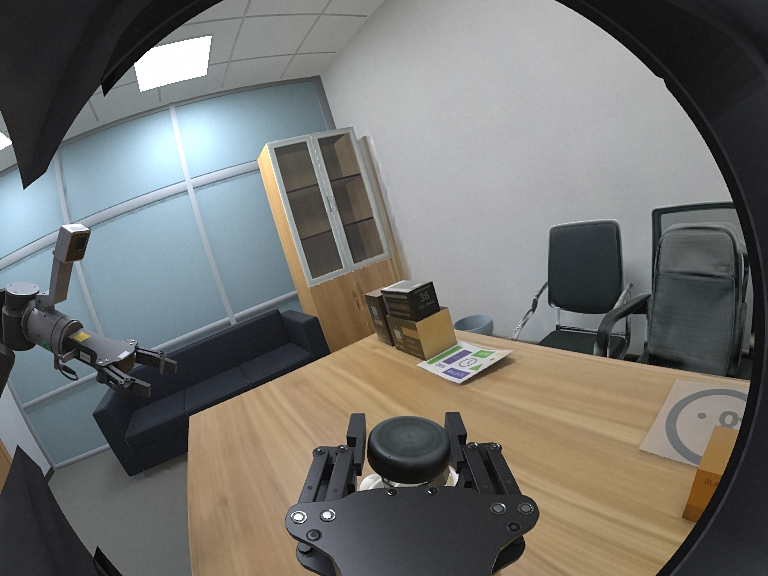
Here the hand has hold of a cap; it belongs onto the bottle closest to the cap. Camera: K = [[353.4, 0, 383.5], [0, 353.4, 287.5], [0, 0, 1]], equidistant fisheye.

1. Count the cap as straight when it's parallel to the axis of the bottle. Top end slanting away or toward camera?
toward
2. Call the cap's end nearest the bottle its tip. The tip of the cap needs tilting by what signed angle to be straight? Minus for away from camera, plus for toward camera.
+6°
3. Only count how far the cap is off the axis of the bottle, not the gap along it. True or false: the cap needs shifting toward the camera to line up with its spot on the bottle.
False
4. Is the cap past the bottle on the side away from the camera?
No
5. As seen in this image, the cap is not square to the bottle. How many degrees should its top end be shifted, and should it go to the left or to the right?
18 degrees, to the left
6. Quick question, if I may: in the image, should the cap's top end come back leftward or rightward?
It should come back 18° leftward.
